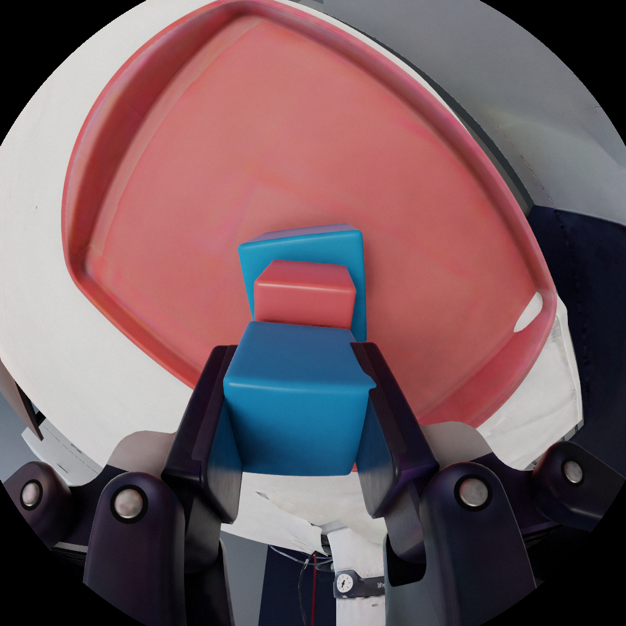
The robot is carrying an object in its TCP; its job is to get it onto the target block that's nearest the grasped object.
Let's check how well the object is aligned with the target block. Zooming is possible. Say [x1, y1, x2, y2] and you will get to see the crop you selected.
[190, 250, 460, 520]
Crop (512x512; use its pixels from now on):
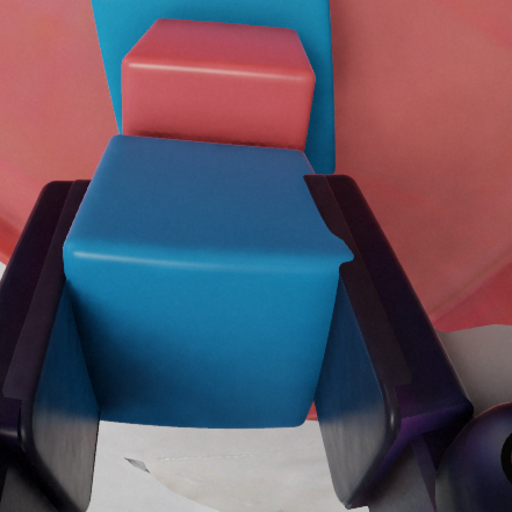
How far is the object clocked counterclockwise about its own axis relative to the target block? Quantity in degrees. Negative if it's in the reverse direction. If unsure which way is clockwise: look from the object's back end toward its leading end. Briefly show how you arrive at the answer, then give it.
Across its leading end, its midline runs from (109, 215) to (289, 228)
Matched to the target block, that would run from (109, 218) to (290, 225)
So it's rolled about 2° clockwise
So: -2
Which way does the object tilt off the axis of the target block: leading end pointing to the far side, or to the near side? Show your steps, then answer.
If it were straight, the object would be seen about 38° from end-on
It's seen about 32° from end-on
Its back end leans 38 - 32 = 6° to the near side, so its leading end points to the far side
So: Far side
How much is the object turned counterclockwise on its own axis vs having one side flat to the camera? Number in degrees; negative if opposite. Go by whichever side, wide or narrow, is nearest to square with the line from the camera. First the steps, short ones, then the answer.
Across its leading end, its midline runs from (109, 215) to (289, 228)
Square to the camera, that would run from (109, 223) to (290, 220)
So it's rolled about 6° clockwise
So: -6
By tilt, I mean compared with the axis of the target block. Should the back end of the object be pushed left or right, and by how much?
Left, 5°
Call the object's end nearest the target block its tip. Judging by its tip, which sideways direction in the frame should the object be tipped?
Right
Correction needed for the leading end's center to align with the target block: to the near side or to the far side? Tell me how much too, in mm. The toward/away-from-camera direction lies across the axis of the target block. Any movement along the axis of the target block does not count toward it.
10.5 mm to the near side
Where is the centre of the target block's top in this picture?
(212, 153)
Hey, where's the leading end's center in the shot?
(200, 223)
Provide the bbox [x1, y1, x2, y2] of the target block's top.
[119, 57, 318, 233]
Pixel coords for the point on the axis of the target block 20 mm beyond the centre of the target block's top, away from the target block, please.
(200, 233)
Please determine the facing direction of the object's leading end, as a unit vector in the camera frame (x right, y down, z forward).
[-0.07, -0.33, 0.94]
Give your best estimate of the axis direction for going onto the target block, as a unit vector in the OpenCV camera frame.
[0.03, -0.41, 0.91]
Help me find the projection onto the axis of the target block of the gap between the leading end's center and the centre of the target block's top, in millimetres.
4.5
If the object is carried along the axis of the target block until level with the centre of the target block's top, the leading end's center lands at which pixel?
(202, 207)
